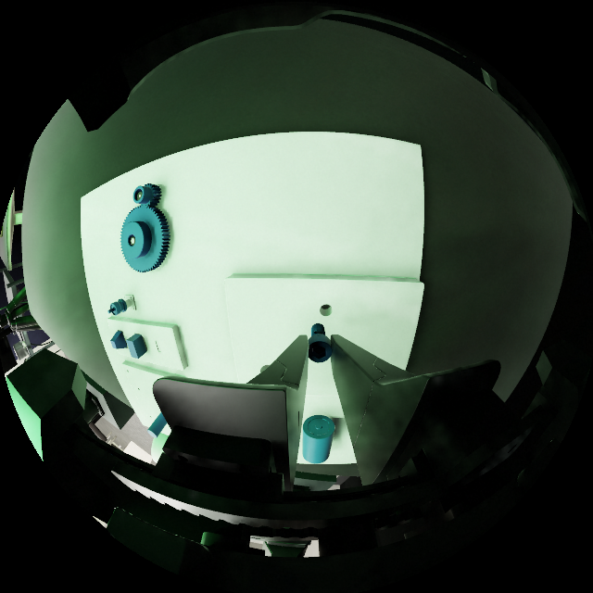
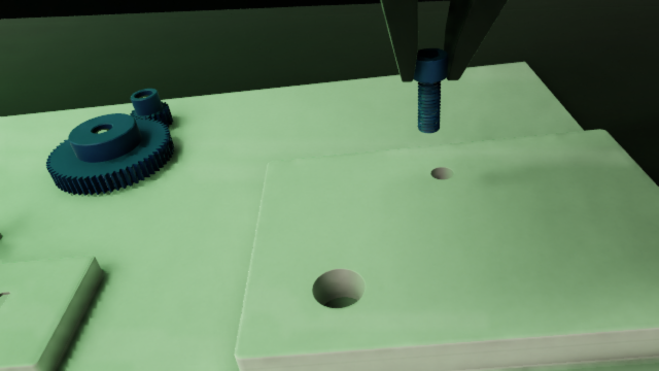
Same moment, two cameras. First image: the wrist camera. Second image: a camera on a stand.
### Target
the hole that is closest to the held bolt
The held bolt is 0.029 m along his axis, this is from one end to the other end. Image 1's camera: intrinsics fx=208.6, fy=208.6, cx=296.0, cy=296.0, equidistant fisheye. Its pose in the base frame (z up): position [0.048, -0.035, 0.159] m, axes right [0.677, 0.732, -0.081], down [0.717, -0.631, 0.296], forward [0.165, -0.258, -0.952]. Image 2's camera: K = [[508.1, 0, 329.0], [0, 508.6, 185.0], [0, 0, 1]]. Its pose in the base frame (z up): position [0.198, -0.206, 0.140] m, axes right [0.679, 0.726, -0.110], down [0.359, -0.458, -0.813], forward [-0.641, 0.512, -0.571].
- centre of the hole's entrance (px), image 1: [326, 310]

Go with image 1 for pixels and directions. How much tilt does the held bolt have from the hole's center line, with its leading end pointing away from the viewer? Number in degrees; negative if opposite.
1
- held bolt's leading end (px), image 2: [428, 128]
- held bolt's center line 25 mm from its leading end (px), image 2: [429, 65]
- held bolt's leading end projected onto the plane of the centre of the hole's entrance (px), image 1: [317, 314]

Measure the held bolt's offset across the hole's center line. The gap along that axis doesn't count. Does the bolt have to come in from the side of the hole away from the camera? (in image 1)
Yes

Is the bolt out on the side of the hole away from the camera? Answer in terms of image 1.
Yes
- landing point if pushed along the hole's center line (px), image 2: [428, 179]
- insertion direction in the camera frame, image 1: [0.08, -0.30, 0.95]
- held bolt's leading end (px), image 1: [317, 328]
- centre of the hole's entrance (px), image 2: [442, 173]
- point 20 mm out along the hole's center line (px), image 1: [327, 321]
